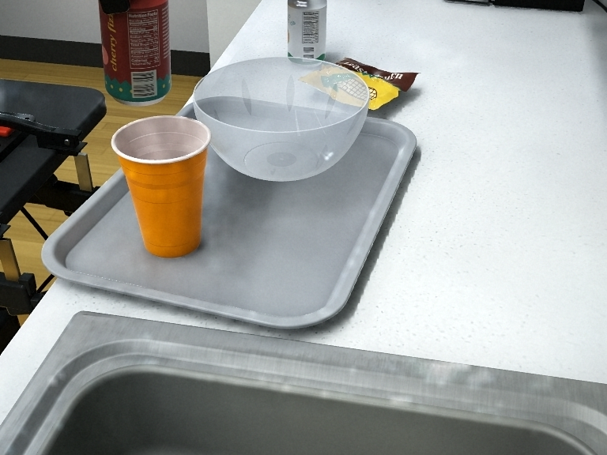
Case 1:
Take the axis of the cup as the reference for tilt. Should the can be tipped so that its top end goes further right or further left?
left
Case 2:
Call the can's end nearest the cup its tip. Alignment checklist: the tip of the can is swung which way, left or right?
left
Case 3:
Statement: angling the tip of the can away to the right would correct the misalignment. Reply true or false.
true
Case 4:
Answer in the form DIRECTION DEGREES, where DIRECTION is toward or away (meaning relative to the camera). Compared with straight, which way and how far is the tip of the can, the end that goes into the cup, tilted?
away 2
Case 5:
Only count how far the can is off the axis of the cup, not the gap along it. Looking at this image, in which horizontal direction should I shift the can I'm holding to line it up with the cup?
To the right.
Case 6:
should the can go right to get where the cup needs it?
yes
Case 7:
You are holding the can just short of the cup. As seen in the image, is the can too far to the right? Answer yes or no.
No
